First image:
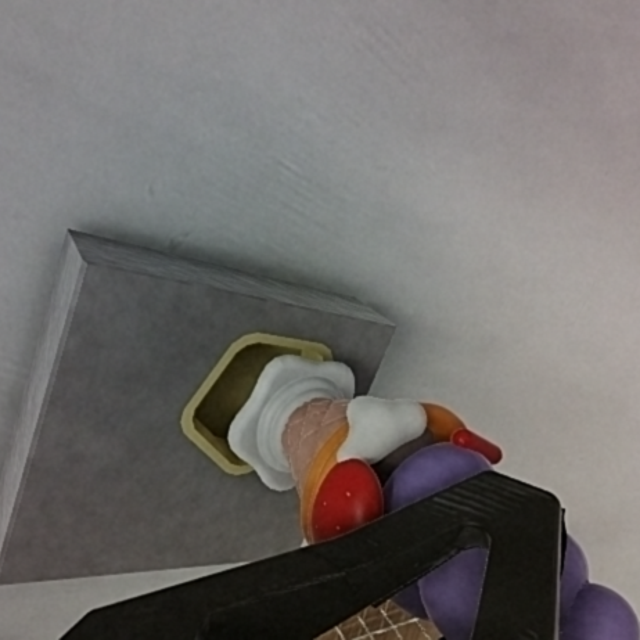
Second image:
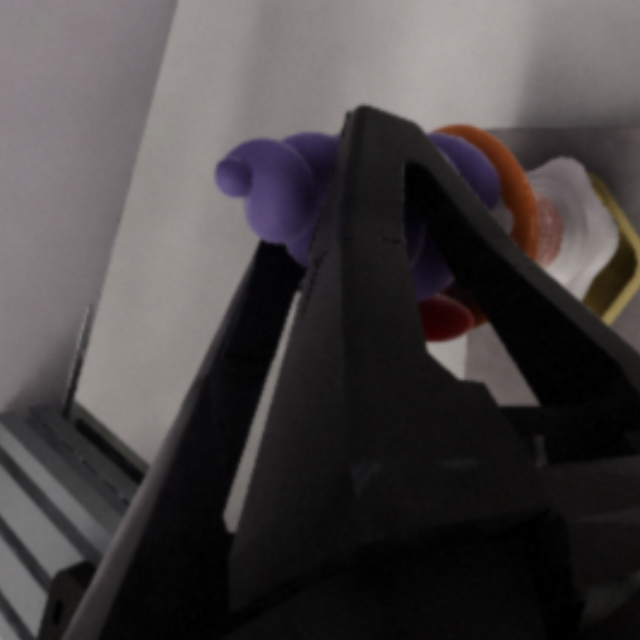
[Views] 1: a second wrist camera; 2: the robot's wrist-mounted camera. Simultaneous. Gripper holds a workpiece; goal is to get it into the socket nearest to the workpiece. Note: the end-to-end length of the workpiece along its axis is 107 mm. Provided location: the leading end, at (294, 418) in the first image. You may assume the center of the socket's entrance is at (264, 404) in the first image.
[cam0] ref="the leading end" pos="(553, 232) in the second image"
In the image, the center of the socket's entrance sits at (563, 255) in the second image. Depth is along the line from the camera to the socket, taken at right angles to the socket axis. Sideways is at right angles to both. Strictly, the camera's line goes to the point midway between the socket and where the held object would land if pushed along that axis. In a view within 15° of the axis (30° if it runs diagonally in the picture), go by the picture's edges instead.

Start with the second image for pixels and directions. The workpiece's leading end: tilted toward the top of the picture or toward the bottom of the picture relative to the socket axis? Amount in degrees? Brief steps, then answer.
Leading end at (553, 232)
50 mm back along its center line: (430, 228)
If it were straight, that would be at (460, 232)
The difference has a component of 4.8 px toward the top of the picture
At about 4.48 px/mm, that's 4.8 / 4.48 = 1.1 mm
Its rear end leans asin(1.1 / 50) = 1° that way, so its leading end points toward the bottom of the picture
Final answer: down, 1 degree
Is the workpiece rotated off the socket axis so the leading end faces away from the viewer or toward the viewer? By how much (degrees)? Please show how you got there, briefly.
Leading end at (553, 232)
50 mm back along its center line: (430, 228)
If it were straight, that would be at (460, 232)
The difference has a component of 32.2 px away from the viewer
At about 3.67 px/mm, that's 32.2 / 3.67 = 8.8 mm
Its rear end leans asin(8.8 / 50) = 10° that way, so its leading end points toward the viewer
Final answer: toward, 10 degrees
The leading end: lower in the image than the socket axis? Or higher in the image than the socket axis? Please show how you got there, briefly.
Leading end at (553, 232), socket at (563, 255)
Gap along the axis ≈ 7.5 mm
Pushed straight in, it lands at (563, 232)
Its miss has a component of 22.9 px toward the top of the picture
Scale that way ≈ 3.41 px/mm
Offset = 22.9 / 3.41 = 6.7 mm
Final answer: higher
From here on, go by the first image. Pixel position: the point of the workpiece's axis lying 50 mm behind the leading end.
(410, 505)
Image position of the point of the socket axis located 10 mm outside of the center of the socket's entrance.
(279, 422)
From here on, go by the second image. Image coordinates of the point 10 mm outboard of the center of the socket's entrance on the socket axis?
(549, 256)
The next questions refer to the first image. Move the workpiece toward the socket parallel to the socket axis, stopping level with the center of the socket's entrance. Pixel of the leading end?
(283, 404)
